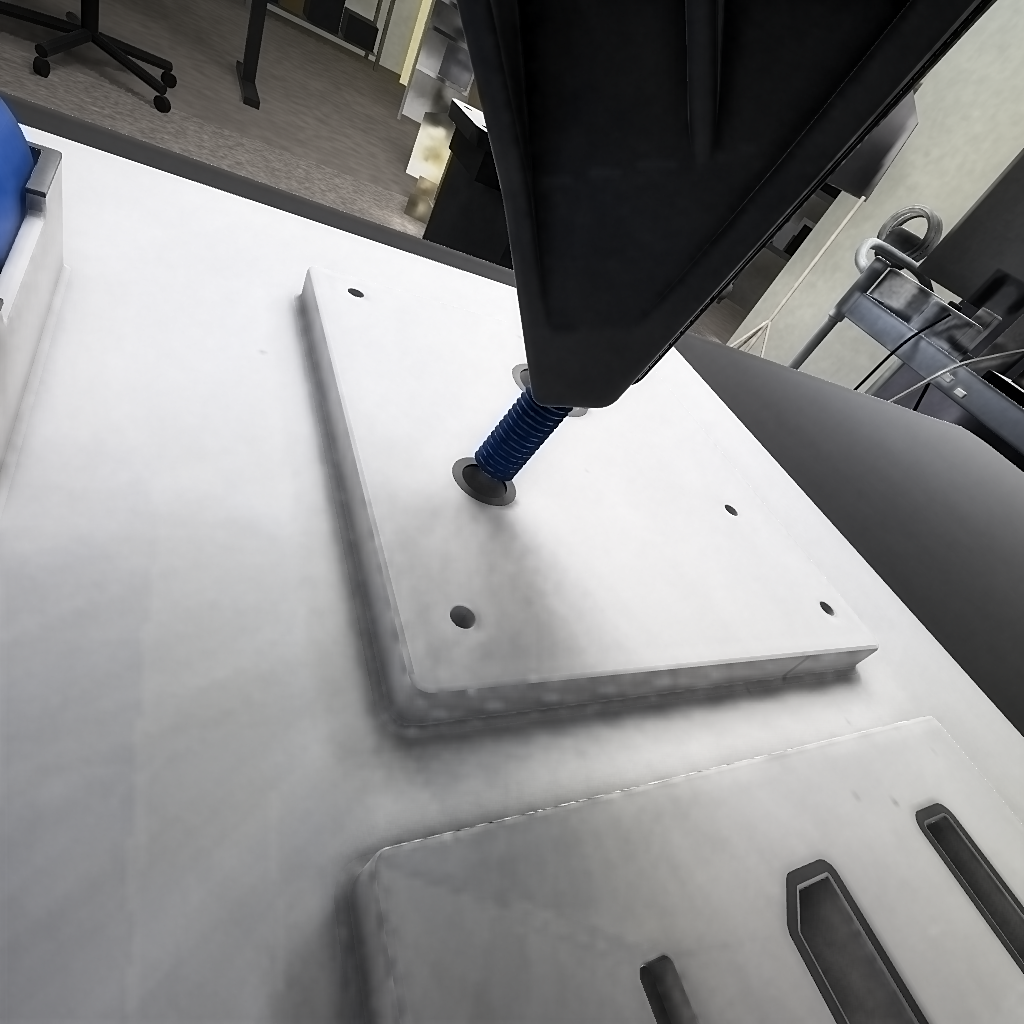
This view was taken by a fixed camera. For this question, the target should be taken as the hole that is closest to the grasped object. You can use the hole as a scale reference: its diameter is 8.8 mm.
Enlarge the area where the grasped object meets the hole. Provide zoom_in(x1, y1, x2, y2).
zoom_in(420, 400, 560, 540)
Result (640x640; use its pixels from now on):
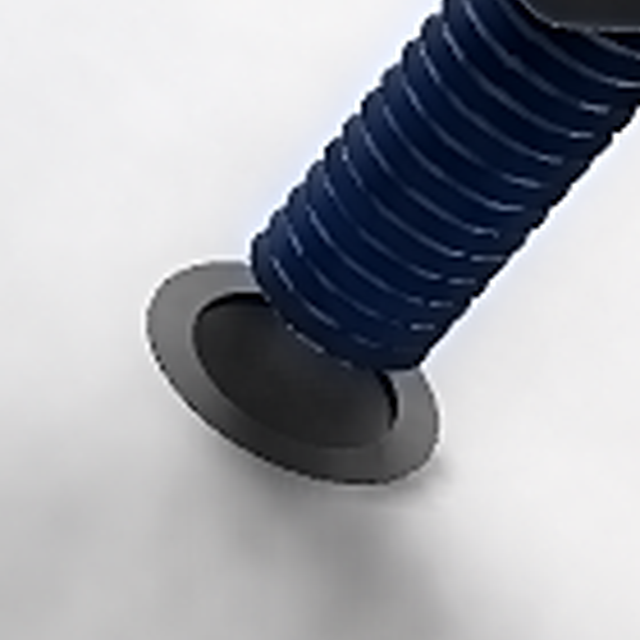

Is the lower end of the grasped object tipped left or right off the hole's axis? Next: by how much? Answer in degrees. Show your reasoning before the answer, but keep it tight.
Lower end at [336, 302]
10 mm back along its center line: [485, 121]
If it were straight, that would be at [449, 102]
The difference has a component of 40.8 px right
At about 27.32 px/mm, that's 40.8 / 27.32 = 1.5 mm
Its back end leans asin(1.5 / 10) = 9° that way, so its lower end points left
Answer: left, 9°

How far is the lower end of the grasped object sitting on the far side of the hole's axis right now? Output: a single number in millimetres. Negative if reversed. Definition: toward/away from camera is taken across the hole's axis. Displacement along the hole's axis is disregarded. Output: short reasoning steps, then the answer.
Lower end at [336, 302], hole at [296, 368]
Gap along the axis ≈ 3.4 mm
Pushed straight in, it lands at [301, 365]
Its miss has a component of 5.5 px away from the camera
Scale that way ≈ 14.32 px/mm
Offset = 5.5 / 14.32 = 0.4 mm
Answer: +0.4
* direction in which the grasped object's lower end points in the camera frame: [-0.56, 0.62, 0.54]
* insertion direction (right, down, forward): [-0.43, 0.69, 0.58]
